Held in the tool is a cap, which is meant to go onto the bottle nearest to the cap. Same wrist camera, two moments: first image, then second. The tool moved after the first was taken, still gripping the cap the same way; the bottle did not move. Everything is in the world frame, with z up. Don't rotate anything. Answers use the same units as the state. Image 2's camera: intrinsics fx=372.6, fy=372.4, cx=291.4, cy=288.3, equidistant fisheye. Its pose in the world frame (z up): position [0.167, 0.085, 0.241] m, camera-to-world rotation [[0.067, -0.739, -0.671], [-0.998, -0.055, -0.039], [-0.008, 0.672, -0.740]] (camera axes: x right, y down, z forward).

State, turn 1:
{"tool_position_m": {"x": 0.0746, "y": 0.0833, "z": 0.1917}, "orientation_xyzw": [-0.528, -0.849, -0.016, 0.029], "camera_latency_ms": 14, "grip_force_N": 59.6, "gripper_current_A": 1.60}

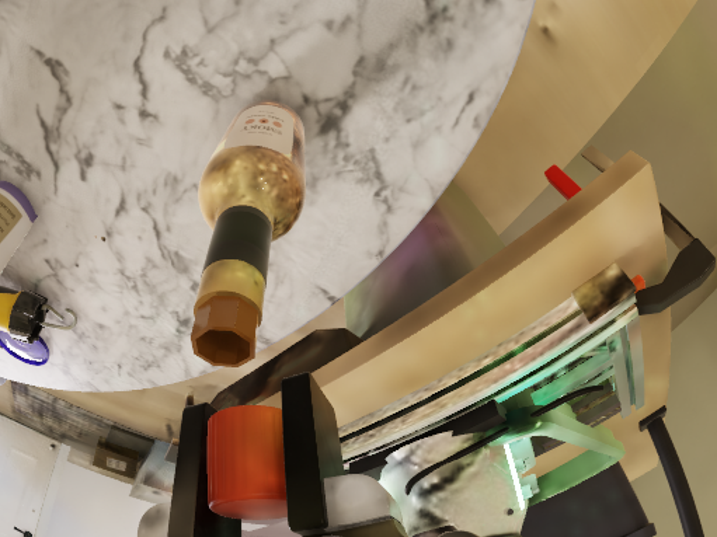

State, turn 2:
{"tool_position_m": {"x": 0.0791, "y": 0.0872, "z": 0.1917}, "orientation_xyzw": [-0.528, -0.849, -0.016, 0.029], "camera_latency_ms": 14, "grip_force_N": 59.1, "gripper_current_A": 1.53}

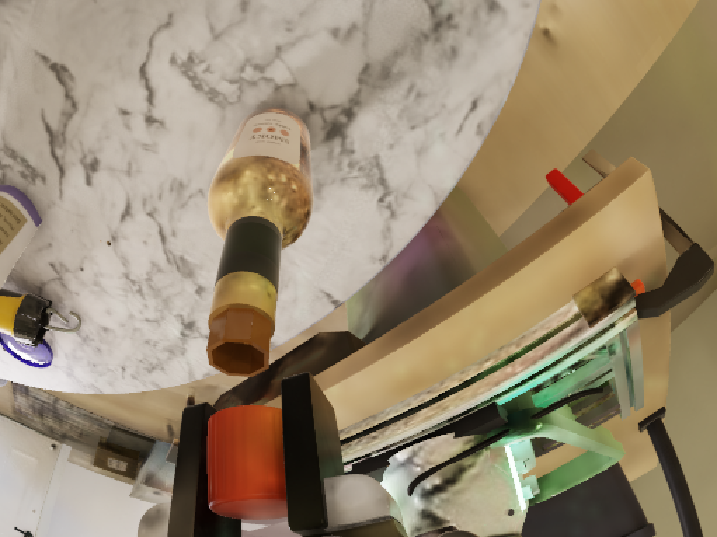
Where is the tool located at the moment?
{"x": 0.0791, "y": 0.0872, "z": 0.1917}
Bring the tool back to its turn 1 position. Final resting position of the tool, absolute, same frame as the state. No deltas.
{"x": 0.0746, "y": 0.0833, "z": 0.1917}
